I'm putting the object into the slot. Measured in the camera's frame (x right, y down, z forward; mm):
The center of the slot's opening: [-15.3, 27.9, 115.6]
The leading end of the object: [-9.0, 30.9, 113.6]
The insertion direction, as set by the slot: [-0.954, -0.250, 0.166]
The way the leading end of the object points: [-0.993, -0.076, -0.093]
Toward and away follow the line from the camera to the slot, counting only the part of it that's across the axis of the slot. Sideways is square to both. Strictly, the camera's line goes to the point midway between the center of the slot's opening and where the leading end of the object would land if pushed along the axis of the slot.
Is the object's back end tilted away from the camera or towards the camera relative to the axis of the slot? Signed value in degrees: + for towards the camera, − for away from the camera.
-12
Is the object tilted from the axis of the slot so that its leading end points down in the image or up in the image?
down
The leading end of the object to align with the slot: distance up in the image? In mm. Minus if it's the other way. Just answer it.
1.5
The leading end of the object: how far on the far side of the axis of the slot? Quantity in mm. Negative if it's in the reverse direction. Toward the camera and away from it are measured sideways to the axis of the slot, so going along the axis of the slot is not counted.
-0.5
